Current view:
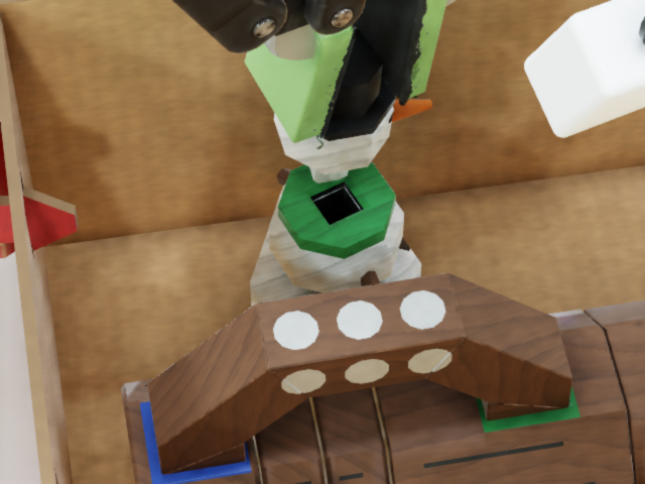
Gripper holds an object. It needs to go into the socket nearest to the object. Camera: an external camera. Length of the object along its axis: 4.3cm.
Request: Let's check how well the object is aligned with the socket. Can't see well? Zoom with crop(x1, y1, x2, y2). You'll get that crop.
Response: crop(220, 80, 400, 260)
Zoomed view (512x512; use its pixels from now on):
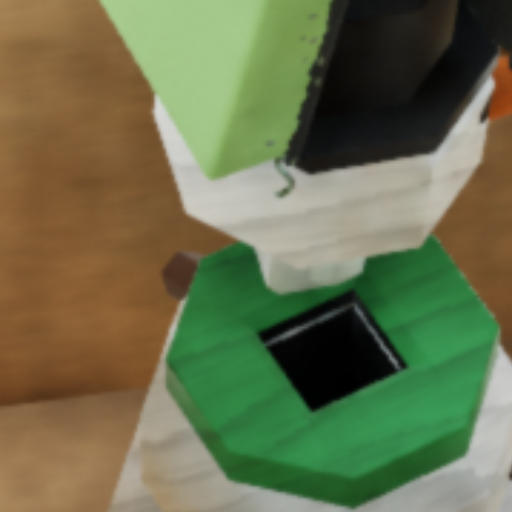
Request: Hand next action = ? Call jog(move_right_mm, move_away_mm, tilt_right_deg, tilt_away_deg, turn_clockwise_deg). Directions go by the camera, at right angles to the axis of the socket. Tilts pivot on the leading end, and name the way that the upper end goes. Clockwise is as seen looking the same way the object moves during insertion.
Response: jog(2.7, -7.1, -4, 0, -14)
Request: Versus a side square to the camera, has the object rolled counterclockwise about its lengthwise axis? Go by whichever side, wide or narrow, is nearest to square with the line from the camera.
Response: Yes
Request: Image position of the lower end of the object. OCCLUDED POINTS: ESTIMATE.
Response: [299, 263]
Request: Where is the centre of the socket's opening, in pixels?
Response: [332, 340]
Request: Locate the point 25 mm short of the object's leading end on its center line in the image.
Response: [325, 74]
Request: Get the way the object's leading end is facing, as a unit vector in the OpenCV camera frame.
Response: [-0.08, 0.56, 0.83]
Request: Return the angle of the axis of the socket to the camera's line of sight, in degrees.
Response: 35°
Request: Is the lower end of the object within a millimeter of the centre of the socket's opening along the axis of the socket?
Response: Yes
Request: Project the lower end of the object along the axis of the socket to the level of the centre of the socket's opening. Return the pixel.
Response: [299, 268]
